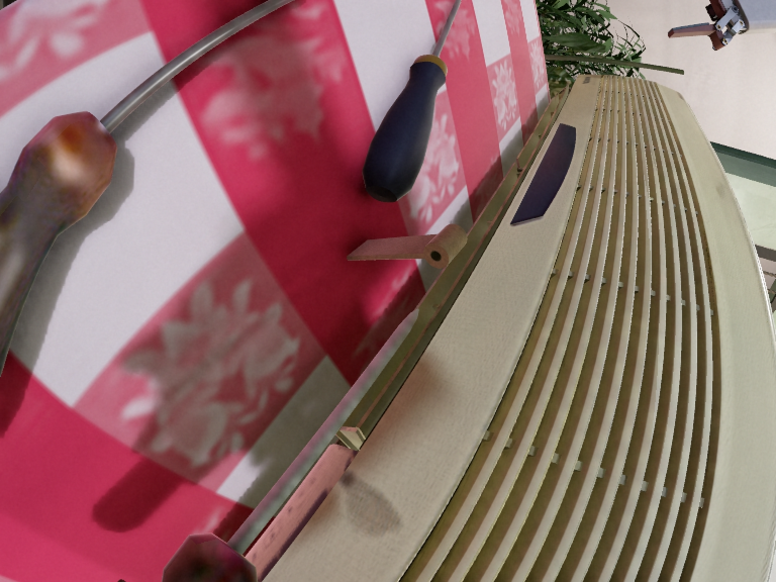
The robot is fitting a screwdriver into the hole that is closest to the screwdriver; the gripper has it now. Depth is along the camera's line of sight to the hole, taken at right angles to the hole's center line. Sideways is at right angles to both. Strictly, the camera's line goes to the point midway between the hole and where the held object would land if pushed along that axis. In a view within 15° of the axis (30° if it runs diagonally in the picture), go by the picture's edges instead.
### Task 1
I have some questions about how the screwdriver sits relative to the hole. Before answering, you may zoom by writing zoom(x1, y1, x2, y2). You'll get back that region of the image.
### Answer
zoom(330, 240, 490, 400)
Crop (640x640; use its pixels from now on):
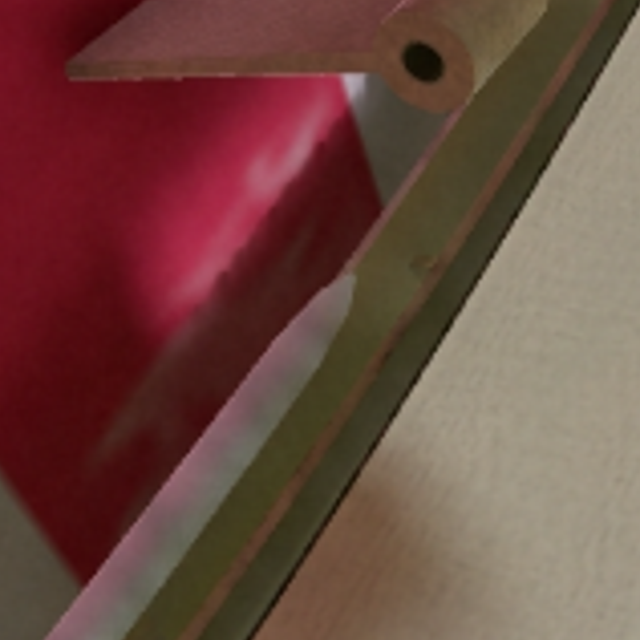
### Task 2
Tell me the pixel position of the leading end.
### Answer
(352, 276)
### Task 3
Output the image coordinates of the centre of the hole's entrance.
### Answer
(423, 62)
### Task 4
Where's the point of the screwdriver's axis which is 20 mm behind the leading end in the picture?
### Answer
(257, 407)
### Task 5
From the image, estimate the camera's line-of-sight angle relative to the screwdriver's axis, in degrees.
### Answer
45
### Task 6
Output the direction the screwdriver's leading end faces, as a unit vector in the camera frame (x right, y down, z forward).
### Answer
[0.47, -0.53, 0.70]
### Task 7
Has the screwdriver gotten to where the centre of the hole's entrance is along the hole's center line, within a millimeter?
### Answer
no
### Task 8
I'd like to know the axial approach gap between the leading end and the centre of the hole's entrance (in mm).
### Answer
28.0
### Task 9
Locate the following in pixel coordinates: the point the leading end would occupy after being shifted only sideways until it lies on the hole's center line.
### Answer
(285, 206)
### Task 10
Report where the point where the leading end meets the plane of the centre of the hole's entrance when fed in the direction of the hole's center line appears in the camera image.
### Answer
(481, 124)
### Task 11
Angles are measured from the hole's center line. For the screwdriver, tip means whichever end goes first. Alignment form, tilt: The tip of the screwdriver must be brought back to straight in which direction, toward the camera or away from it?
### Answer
The tip must be brought back 6° toward the camera.
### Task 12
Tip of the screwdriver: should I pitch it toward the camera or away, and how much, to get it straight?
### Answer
Toward, 6°
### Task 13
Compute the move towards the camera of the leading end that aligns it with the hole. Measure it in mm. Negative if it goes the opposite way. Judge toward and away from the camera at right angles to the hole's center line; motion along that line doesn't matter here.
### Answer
1.0
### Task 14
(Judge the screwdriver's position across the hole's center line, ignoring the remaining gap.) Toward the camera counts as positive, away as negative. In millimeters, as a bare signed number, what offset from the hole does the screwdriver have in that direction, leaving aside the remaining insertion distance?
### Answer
-1.0
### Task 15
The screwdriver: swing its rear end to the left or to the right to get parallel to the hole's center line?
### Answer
left
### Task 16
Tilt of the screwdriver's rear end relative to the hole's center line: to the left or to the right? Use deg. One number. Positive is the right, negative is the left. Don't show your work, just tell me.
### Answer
3
